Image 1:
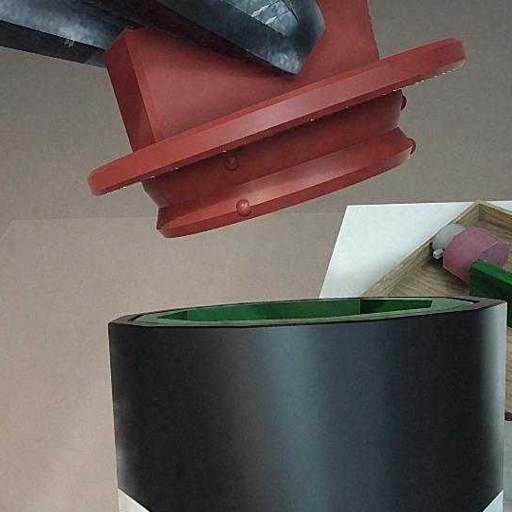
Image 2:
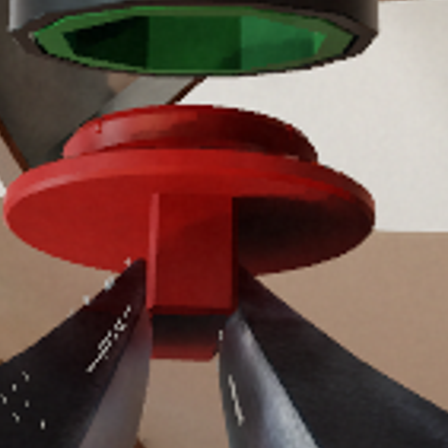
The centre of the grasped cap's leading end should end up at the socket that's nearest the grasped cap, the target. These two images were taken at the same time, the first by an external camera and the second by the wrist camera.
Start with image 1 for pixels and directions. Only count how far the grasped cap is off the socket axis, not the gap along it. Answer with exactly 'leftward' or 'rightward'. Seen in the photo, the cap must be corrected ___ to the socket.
rightward
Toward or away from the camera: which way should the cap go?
Away from the camera
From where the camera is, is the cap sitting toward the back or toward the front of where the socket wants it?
front
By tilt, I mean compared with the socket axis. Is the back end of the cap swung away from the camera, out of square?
No
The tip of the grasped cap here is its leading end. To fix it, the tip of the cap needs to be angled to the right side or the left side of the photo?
It needs to be angled to the left side.
